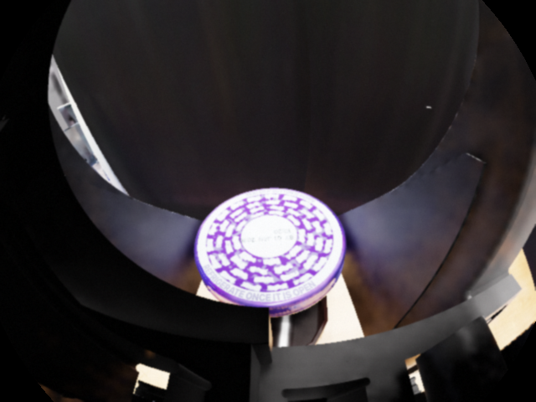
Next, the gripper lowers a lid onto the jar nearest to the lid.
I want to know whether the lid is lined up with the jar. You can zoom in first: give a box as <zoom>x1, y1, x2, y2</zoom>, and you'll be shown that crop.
<zoom>150, 132, 420, 402</zoom>
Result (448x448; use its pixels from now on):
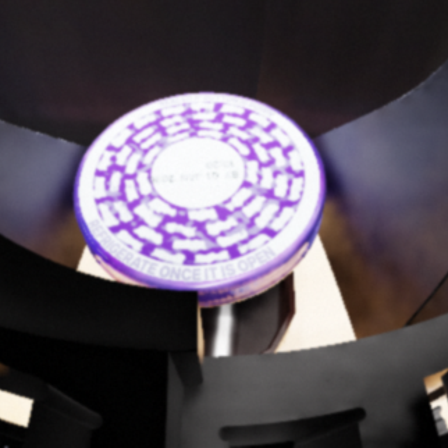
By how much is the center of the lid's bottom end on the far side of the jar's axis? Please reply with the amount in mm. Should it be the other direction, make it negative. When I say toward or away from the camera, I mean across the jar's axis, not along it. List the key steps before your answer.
Lower end at (199, 189), jar at (210, 294)
Gap along the axis ≈ 36.9 mm
Pushed straight on, it lands at (204, 236)
Its miss has a component of 58.5 px to the far side
Scale that way ≈ 2.65 px/mm
Offset = 58.5 / 2.65 = 22.1 mm
Final answer: +22.1
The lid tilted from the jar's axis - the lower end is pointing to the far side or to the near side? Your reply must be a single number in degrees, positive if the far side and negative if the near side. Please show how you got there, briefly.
If it were straight, the lid would be seen about 28° from end-on
It's seen about 38° from end-on
Its tail end leans 38 - 28 = 10° to the far side, so its lower end points to the near side
Final answer: -10
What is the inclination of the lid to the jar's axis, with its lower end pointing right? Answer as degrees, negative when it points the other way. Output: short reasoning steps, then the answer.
Lower end at (199, 189)
10 mm back along its center line: (197, 164)
If it were straight, that would be at (197, 170)
The difference has a component of 0.2 px left
At about 4.03 px/mm, that's 0.2 / 4.03 = 0.0 mm
Its tail end leans asin(0.0 / 10) = 0° that way
Final answer: 0
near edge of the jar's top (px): (219, 379)
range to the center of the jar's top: 12.0 cm
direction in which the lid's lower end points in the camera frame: [0.07, 0.77, 0.63]
